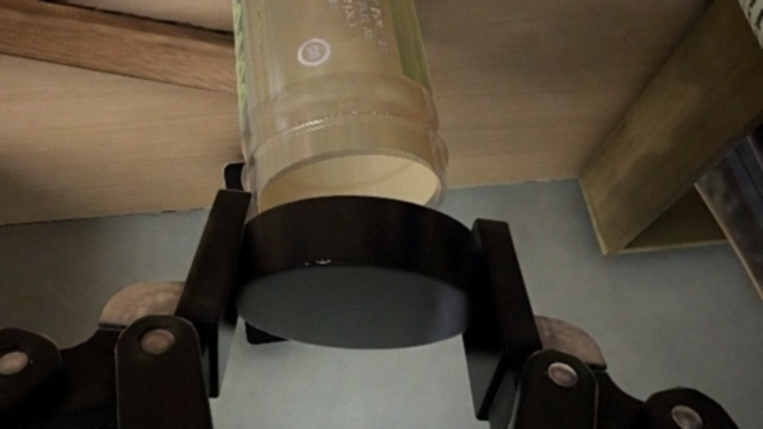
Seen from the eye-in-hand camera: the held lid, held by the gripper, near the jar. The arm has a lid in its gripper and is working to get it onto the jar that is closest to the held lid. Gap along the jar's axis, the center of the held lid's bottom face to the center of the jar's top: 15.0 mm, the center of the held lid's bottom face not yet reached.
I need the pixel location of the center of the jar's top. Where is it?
(350, 203)
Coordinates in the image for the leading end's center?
(359, 255)
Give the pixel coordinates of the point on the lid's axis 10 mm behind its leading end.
(357, 300)
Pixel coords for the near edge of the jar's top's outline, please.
(343, 150)
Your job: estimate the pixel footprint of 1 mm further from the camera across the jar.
2.0
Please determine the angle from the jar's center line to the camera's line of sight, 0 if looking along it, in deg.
63°
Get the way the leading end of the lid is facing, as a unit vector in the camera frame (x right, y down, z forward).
[0.03, -0.88, 0.47]
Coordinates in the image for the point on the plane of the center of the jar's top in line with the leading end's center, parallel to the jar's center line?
(350, 192)
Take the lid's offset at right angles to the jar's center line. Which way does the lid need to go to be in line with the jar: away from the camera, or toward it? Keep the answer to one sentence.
It needs to go away from the camera.
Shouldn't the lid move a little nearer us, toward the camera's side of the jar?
No
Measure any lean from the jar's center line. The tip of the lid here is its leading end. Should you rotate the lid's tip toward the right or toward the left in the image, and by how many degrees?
Toward the left, 10°
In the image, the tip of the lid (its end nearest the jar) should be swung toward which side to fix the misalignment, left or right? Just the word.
left
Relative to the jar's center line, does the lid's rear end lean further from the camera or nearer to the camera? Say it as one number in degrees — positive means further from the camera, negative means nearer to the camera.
-3
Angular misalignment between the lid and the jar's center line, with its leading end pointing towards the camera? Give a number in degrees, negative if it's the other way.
-3
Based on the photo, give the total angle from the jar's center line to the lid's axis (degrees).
10°
